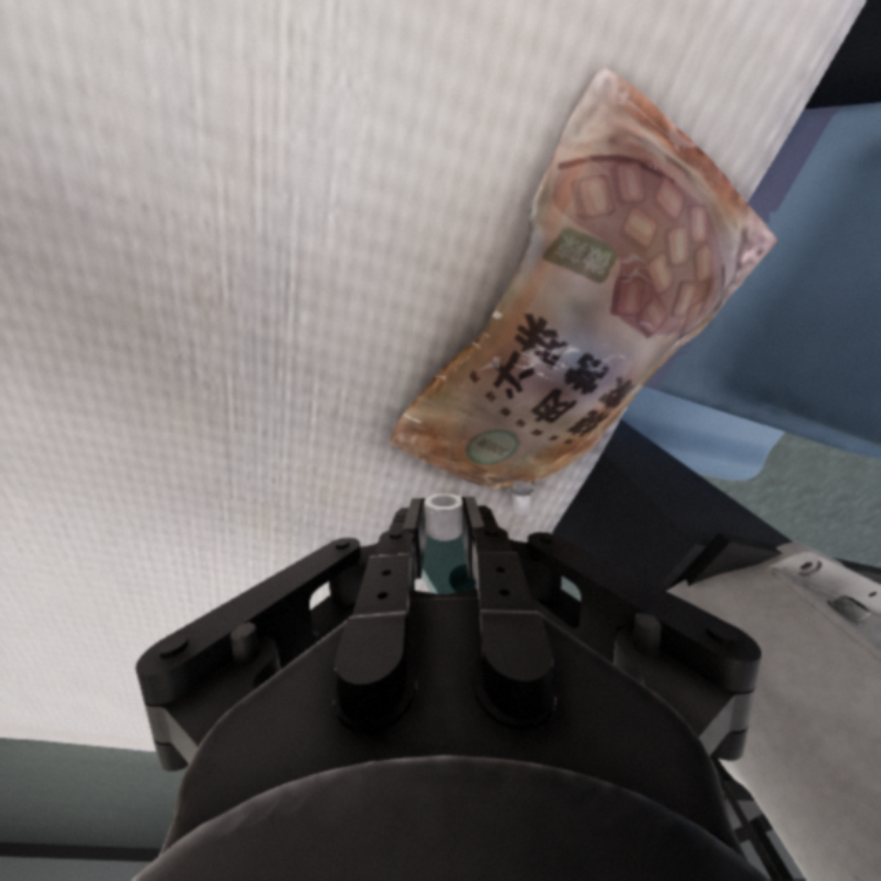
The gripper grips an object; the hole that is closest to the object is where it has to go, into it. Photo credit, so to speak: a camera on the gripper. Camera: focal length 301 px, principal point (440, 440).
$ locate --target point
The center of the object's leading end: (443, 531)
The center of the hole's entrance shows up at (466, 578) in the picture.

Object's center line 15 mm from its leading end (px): (443, 503)
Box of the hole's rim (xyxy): [449, 564, 483, 594]
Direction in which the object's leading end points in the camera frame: [0.00, 0.98, 0.21]
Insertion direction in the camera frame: [0.13, 0.88, 0.45]
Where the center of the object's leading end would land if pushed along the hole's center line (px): (452, 586)
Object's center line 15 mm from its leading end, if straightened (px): (440, 508)

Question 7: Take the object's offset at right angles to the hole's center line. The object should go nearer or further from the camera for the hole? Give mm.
Further, 3.7 mm.

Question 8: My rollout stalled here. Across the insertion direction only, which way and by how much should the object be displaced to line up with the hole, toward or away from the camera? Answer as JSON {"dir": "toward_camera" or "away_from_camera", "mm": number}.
{"dir": "away_from_camera", "mm": 3.7}

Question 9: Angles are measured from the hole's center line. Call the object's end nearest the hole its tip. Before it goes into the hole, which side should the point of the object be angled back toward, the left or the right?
It should be angled back toward the right.

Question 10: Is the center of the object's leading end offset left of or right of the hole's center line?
Left

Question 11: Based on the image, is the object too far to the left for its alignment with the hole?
Yes

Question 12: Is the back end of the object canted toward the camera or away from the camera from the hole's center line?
Away

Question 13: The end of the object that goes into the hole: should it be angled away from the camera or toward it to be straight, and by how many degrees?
Away from the camera, 14.4°
